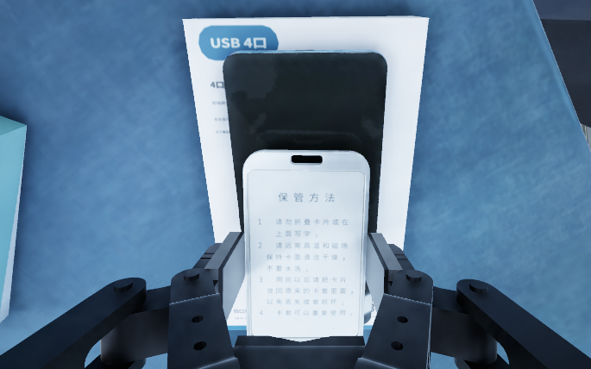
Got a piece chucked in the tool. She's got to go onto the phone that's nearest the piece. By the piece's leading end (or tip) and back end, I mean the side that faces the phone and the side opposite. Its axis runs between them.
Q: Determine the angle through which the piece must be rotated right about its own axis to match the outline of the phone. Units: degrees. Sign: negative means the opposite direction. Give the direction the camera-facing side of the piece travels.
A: -1
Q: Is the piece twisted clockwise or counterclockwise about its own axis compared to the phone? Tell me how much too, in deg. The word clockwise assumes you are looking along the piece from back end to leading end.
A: Clockwise, 1 degree
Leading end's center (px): [306, 248]
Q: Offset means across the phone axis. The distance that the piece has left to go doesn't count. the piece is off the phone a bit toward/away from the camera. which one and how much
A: away, 6.2 mm
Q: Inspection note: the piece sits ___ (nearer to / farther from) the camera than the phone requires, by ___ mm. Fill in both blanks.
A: Farther from, 6.2 mm
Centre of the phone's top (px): [308, 212]
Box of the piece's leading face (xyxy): [243, 149, 369, 337]
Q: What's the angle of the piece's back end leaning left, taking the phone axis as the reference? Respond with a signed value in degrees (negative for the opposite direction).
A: 0
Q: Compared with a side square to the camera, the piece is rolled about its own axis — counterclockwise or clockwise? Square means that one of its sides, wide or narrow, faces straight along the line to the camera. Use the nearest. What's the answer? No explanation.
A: Counterclockwise
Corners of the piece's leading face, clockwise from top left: [243, 149], [369, 150], [362, 337], [247, 337]
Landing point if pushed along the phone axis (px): [307, 222]
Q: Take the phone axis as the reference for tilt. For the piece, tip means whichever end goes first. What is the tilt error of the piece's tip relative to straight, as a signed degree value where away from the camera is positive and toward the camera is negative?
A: +11°
